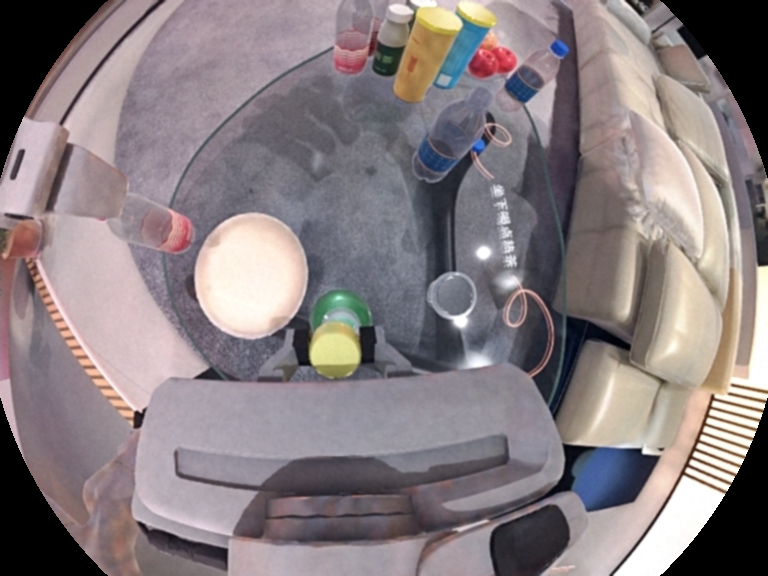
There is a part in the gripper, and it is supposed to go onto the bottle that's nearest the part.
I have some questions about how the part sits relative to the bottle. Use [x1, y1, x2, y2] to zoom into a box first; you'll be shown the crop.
[290, 290, 390, 390]
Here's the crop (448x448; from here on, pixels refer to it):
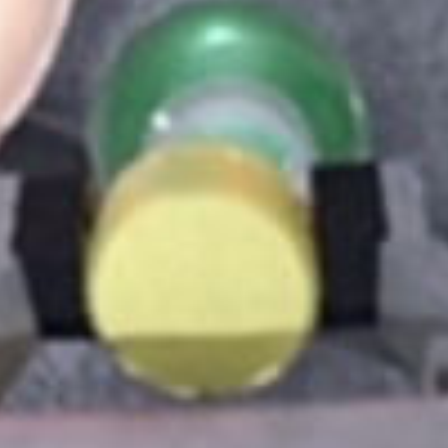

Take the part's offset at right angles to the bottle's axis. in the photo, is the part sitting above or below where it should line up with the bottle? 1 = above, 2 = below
2

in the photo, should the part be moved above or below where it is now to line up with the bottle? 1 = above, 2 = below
1

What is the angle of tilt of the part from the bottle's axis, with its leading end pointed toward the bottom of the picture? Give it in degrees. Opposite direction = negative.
-9

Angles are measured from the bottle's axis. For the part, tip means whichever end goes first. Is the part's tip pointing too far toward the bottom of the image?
No

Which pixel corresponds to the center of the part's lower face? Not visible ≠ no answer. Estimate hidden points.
(205, 246)

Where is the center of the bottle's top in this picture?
(229, 179)

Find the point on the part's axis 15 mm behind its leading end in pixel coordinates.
(201, 285)

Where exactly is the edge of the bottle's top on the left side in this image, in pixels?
(154, 179)

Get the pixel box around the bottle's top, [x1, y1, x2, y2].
[155, 104, 303, 251]

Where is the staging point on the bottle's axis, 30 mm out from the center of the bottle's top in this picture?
(229, 207)

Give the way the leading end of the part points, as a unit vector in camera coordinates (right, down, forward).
[-0.14, -0.14, 0.98]

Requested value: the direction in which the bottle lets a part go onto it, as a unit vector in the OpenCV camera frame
[-0.16, 0.01, 0.99]

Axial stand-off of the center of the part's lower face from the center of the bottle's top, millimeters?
Can't tell exactly when looking along the axis: about 32 to 54 mm. A look from the side would settle it.

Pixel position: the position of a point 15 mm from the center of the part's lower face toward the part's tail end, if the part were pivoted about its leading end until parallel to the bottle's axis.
(203, 268)

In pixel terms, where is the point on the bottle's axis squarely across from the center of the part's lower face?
(229, 216)

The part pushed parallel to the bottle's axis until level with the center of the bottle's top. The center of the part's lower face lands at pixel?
(209, 204)
